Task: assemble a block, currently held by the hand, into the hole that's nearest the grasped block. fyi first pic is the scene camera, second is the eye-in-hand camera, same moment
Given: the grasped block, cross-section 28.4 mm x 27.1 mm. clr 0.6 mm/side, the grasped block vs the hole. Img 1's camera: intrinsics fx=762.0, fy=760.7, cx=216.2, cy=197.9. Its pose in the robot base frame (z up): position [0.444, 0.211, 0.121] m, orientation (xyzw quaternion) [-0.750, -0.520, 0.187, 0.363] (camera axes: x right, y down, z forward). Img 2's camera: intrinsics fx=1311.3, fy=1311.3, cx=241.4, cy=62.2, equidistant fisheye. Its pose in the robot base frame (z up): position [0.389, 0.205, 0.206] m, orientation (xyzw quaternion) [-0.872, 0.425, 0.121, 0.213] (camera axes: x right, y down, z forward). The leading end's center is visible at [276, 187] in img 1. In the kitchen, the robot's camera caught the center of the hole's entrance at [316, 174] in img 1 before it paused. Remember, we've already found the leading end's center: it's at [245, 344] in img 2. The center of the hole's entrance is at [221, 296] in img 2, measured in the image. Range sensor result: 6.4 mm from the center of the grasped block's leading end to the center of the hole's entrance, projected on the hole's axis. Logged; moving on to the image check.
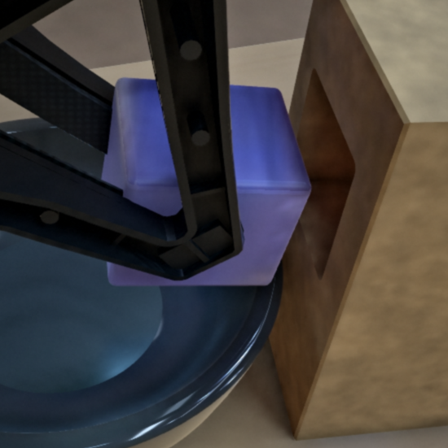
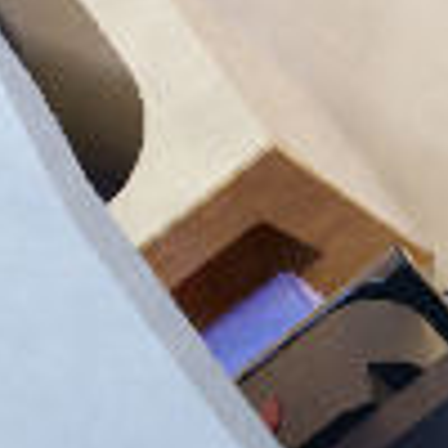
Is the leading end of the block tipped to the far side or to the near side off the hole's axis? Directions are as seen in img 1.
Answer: far side
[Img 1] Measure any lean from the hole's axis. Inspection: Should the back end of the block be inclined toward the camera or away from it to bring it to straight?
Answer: The back end should be inclined 4° away from the camera.
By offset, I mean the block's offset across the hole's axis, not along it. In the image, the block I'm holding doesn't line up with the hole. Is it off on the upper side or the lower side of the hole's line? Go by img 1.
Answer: lower
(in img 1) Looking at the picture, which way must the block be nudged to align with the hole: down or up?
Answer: Up
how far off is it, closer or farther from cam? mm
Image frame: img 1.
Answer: farther, 5 mm
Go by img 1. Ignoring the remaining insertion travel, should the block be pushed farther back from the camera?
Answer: No.
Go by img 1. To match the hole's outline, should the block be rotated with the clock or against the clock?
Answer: against
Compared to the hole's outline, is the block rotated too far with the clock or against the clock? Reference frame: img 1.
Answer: with
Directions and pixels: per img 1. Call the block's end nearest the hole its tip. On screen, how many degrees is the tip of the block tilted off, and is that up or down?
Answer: 4°, down
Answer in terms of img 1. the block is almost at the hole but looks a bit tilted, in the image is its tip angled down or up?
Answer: its tip is angled down.
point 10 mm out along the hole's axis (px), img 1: [264, 176]
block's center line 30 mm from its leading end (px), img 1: [120, 182]
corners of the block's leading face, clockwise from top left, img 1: [281, 84], [315, 189], [271, 288], [246, 186]
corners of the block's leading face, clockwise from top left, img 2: [132, 378], [285, 264], [346, 312], [210, 412]
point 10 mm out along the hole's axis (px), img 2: [257, 351]
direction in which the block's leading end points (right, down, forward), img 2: [-0.49, -0.68, 0.54]
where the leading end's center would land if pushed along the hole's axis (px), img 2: [222, 310]
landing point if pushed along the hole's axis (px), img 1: [308, 186]
